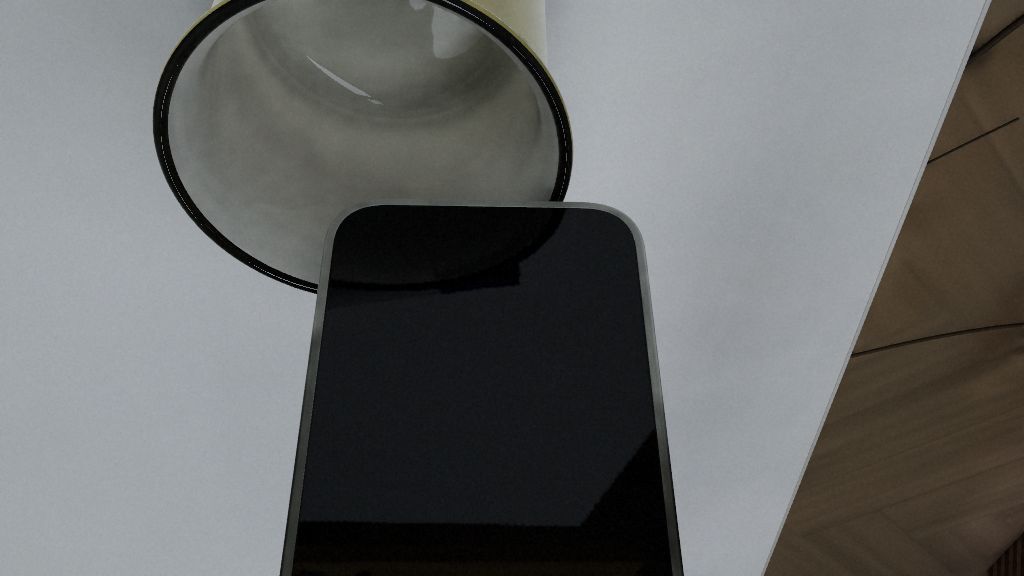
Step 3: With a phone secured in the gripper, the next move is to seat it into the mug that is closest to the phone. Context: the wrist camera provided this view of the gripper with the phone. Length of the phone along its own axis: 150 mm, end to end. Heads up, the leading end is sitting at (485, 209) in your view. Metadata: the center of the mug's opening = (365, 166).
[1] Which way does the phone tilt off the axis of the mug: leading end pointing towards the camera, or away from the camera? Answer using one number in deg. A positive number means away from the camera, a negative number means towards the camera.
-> -8
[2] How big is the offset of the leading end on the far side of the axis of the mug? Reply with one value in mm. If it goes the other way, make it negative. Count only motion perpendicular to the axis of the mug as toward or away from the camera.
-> +9.3
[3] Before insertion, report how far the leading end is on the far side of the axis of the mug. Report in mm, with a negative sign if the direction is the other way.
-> +9.3
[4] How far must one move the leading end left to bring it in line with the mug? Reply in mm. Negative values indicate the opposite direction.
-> +29.0
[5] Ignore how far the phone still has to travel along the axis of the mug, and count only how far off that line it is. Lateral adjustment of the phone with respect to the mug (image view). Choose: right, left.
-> Left
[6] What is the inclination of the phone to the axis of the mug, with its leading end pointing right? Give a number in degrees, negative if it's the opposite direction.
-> -1
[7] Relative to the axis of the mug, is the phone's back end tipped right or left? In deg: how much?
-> 1° right
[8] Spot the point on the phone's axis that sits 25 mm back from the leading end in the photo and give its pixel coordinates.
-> (485, 294)
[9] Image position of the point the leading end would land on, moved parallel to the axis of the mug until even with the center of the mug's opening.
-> (485, 205)
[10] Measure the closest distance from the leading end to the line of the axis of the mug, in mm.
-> 30.5
